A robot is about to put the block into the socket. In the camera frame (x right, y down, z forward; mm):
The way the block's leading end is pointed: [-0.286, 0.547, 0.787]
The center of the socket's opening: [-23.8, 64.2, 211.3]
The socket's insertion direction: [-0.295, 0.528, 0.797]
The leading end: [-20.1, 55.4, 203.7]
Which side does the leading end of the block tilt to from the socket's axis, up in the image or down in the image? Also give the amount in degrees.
down, 1.2°

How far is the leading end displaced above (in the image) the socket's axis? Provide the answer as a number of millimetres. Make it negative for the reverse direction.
+3.1

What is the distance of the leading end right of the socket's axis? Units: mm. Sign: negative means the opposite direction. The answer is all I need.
+0.2
